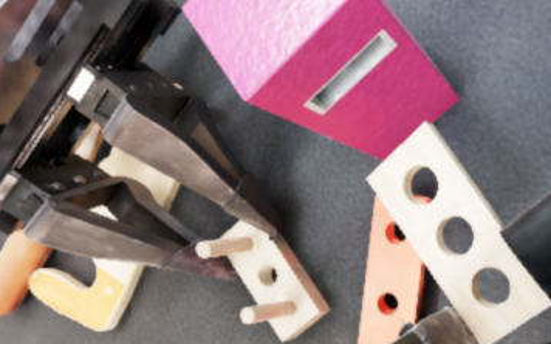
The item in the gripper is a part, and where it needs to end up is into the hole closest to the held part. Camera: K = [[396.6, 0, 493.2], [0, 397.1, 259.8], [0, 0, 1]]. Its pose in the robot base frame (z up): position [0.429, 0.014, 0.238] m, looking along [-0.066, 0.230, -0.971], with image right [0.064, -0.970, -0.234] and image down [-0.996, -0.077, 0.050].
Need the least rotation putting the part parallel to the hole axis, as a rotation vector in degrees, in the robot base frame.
[-1, 2, 1]
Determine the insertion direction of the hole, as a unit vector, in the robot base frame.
[0.76, 0.65, 0.00]
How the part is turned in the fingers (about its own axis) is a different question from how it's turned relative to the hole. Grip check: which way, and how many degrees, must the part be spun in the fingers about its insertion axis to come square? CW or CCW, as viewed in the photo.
CW 8°
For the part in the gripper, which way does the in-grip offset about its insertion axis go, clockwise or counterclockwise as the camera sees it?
counterclockwise
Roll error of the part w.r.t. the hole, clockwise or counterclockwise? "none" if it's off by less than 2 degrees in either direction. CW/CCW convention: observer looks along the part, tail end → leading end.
Counterclockwise
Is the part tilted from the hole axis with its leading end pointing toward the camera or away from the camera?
Toward
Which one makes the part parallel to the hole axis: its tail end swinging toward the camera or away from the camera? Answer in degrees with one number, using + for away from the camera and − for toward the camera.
-2
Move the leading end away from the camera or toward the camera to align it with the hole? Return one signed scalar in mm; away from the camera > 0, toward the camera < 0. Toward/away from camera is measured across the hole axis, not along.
+3.2
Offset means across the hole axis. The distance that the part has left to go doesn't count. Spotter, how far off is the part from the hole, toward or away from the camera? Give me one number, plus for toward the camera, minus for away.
+3.2 mm
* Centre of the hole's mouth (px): (350, 74)
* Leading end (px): (398, 151)
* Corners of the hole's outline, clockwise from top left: (309, 101), (378, 35), (391, 48), (325, 110)
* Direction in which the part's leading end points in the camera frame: [-0.57, -0.82, 0.06]
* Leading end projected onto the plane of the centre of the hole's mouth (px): (342, 72)
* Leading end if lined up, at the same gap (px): (405, 151)
